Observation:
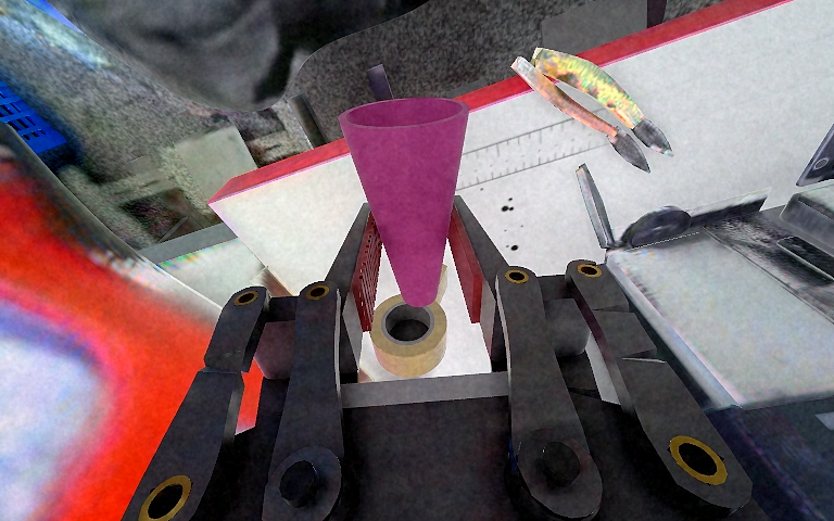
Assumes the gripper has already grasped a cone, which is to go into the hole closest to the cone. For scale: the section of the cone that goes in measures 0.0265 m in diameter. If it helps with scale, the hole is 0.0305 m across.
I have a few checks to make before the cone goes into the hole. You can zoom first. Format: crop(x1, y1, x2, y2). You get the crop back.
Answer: crop(270, 110, 530, 370)
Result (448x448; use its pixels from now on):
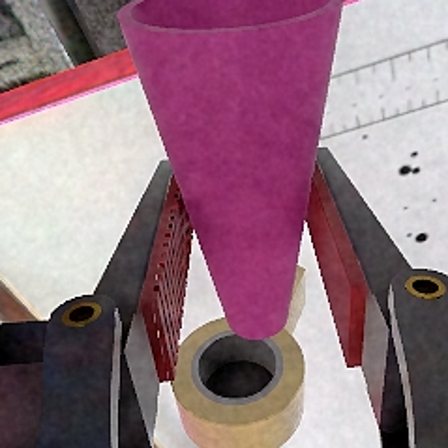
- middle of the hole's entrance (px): (237, 364)
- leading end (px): (257, 316)
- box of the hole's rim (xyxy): [198, 334, 276, 398]
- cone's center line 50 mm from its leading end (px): (245, 195)
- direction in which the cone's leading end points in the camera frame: [0.07, 0.77, 0.63]
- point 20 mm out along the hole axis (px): (232, 330)
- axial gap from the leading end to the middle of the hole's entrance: 26.8 mm
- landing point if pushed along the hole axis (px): (261, 362)
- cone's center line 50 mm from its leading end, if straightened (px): (248, 199)
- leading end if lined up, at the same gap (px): (231, 318)
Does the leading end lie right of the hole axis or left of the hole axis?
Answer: right
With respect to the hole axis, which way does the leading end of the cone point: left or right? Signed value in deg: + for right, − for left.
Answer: 1
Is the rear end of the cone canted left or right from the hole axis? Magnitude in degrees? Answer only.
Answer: left, 1°
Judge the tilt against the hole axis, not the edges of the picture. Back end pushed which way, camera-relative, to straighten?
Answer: Toward the camera.
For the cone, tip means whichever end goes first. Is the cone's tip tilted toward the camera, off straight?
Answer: Yes.
